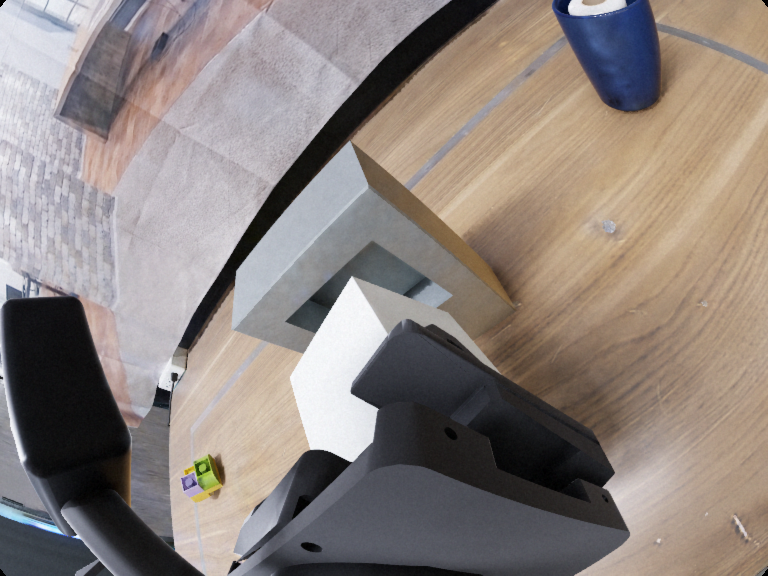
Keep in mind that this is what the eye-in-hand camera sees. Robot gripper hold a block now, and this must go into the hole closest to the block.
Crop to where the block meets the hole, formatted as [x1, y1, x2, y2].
[220, 110, 520, 410]
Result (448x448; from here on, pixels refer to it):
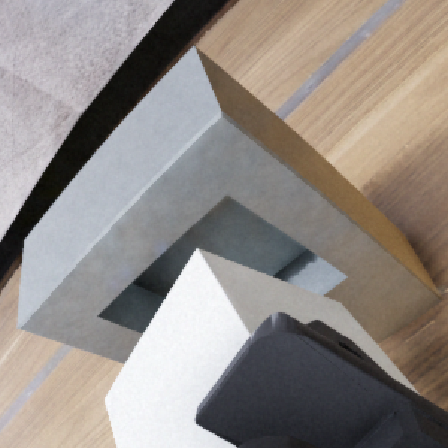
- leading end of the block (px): [226, 350]
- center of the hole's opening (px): [227, 296]
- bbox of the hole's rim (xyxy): [96, 194, 348, 363]
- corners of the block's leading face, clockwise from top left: [196, 247], [341, 302], [247, 419], [103, 399]
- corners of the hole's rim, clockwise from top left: [96, 316], [226, 194], [348, 276], [227, 363]
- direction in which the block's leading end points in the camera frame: [-0.39, -0.54, 0.75]
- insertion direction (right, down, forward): [-0.24, -0.73, 0.65]
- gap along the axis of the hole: 0.0236 m
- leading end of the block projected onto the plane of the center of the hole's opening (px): [213, 298]
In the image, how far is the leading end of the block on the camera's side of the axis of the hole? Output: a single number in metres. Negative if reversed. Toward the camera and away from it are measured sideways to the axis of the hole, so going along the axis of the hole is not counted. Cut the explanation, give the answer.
0.0010
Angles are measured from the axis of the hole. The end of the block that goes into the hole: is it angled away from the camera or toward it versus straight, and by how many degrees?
Away from the camera, 10°
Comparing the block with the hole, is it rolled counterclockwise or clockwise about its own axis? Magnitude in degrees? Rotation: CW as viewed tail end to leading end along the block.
counterclockwise, 8 degrees
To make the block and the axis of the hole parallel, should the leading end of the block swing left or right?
right
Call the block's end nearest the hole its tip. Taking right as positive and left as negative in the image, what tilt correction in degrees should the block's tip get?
11°
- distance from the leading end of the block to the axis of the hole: 0.0053 m
